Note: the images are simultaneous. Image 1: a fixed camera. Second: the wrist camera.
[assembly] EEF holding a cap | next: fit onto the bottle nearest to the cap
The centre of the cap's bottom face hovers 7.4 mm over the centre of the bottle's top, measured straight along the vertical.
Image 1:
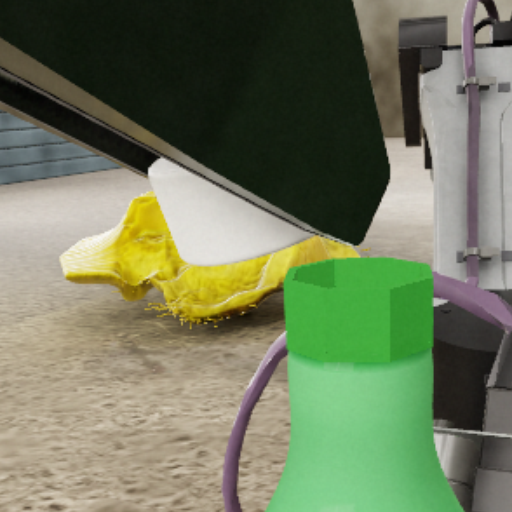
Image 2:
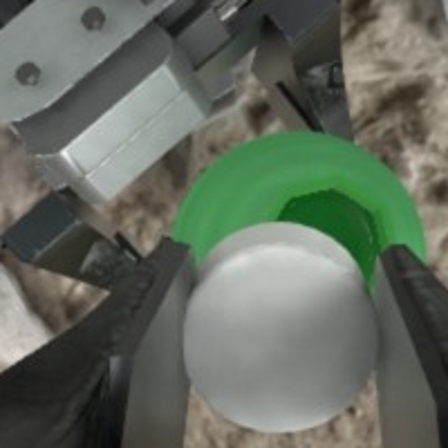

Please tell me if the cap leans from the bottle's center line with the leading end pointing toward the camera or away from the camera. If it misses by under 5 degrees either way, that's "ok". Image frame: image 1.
away

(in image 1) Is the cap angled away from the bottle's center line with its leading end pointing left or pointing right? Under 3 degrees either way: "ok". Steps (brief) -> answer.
Leading end at [269, 227]
10 mm back along its center line: [249, 167]
If it were straight, that would be at [266, 163]
The difference has a component of 16.6 px left
At about 6.41 px/mm, that's 16.6 / 6.41 = 2.6 mm
Its rear end leans asin(2.6 / 10) = 15° that way, so its leading end points right
Answer: right

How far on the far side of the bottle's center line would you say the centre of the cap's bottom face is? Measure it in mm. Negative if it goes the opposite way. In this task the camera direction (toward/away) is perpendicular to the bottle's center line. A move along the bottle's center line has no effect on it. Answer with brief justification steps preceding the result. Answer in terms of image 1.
Leading end at [269, 227], bottle at [358, 272]
Gap along the axis ≈ 7.4 mm
Pushed straight on, it lands at [272, 272]
Its miss has a component of 3.6 px away from the camera
Scale that way ≈ 1.34 px/mm
Offset = 3.6 / 1.34 = 2.7 mm
Answer: 2.7

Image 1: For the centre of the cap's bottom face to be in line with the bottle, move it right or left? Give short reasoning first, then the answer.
Leading end at [269, 227], bottle at [358, 272]
Gap along the axis ≈ 7.4 mm
Pushed straight on, it lands at [272, 272]
Its miss has a component of 85.9 px left
Scale that way ≈ 6.21 px/mm
Offset = 85.9 / 6.21 = 13.8 mm
Answer: right
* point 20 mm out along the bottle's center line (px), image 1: [355, 142]
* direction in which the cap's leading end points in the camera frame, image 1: [0.31, 0.86, 0.40]
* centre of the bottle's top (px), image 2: [328, 244]
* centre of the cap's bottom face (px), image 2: [278, 309]
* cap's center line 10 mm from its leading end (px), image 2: [279, 330]
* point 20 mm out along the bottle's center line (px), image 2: [339, 239]
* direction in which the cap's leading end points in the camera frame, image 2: [-0.01, -0.27, 0.96]
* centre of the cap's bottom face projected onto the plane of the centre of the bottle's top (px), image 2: [277, 308]

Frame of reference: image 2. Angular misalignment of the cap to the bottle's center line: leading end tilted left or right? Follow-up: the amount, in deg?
right, 1 degree
